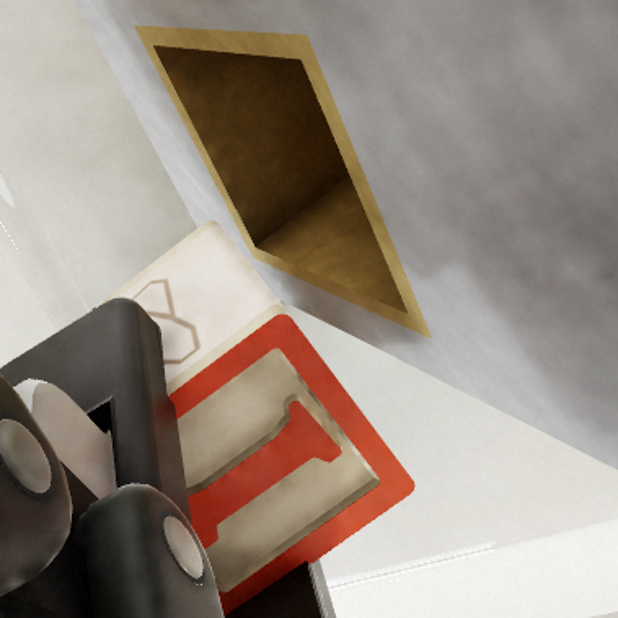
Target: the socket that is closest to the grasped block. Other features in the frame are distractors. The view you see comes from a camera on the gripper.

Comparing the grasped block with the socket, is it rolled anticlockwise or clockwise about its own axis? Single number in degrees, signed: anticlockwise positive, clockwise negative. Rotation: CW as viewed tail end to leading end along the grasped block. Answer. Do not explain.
4
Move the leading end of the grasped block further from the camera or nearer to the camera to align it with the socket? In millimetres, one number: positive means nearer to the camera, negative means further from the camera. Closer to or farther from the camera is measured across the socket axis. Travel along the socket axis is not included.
7.0
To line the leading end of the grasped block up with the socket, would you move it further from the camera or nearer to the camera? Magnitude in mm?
7.0 mm nearer
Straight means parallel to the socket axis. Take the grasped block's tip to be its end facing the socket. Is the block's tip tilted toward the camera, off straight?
Yes.
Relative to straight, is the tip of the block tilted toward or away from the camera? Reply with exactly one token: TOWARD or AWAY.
TOWARD
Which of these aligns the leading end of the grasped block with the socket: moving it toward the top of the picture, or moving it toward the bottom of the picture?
Up
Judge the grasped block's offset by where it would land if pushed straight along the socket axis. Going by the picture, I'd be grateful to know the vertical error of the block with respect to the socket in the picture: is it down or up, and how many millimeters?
Down, 18.7 mm
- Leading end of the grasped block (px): (309, 343)
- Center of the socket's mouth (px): (273, 172)
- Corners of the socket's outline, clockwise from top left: (152, 45), (301, 59), (408, 314), (255, 247)
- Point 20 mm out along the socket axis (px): (137, 273)
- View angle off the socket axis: 68°
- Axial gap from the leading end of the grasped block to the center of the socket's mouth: 7.0 mm
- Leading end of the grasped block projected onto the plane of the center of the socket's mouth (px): (352, 309)
